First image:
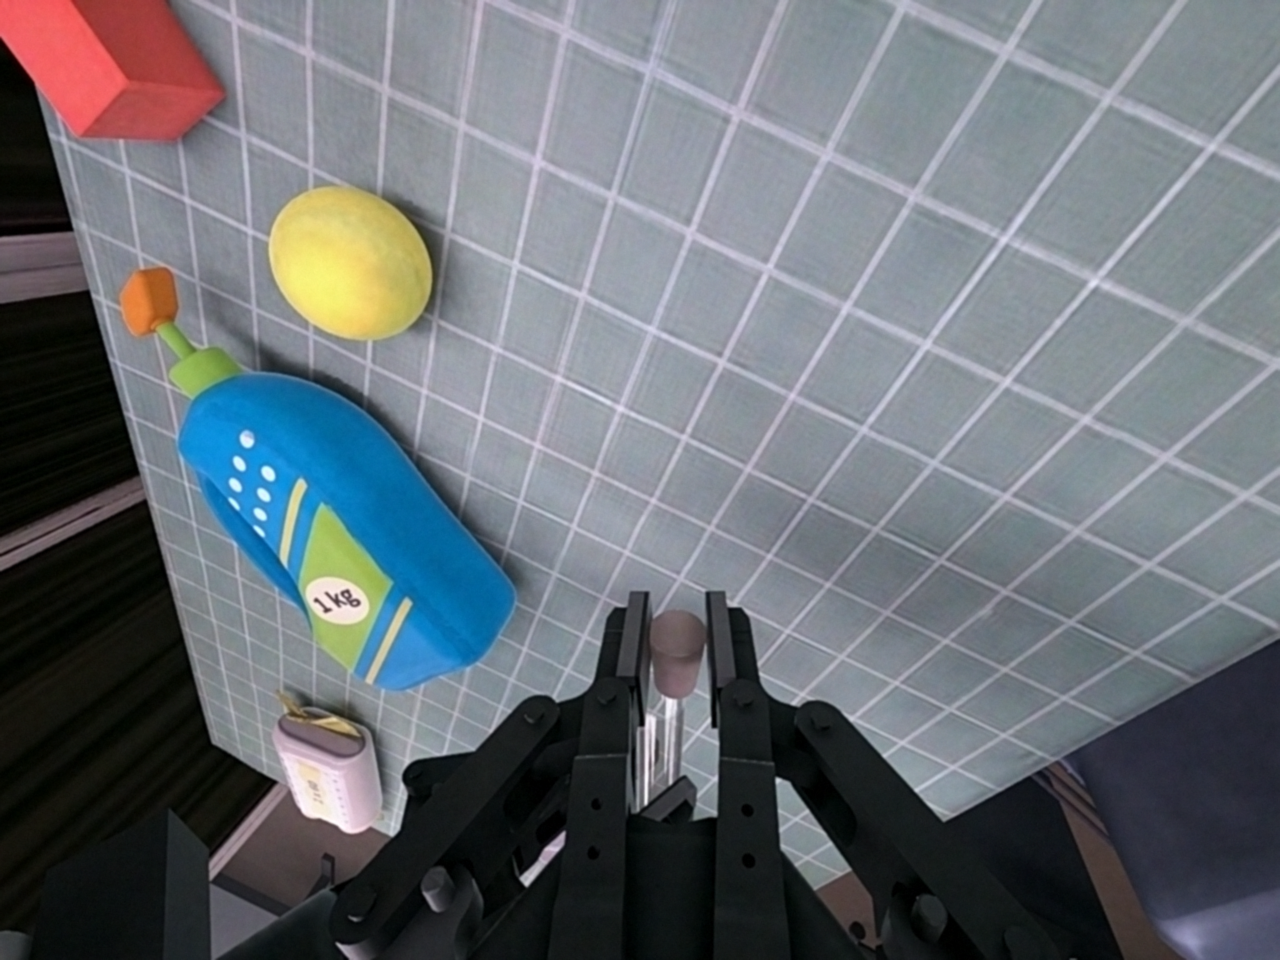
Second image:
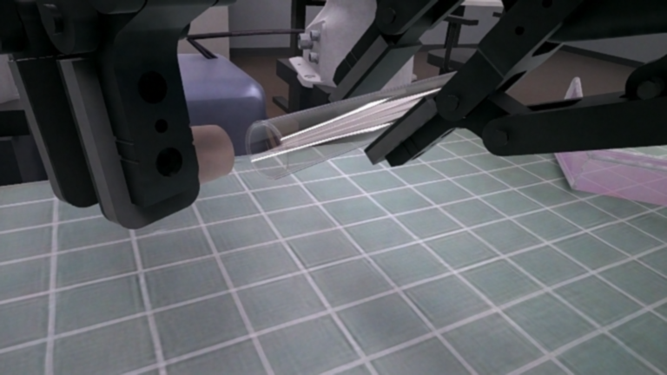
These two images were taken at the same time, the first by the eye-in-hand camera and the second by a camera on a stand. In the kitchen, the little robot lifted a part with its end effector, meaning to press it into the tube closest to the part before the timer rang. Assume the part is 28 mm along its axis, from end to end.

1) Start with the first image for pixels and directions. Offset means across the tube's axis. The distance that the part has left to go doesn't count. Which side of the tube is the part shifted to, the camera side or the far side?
The camera side, 3.0 mm.
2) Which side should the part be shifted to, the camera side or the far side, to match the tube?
The far side, 3.0 mm.
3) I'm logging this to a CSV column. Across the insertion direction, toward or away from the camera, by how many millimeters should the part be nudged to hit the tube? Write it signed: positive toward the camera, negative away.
-3.0
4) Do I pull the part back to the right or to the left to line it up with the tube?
left
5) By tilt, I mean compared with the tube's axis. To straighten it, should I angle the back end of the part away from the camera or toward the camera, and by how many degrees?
Away from the camera, 3 degrees
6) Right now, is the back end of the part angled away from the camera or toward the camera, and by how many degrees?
Toward the camera, 3 degrees
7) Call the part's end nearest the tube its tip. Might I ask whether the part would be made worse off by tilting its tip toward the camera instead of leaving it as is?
No
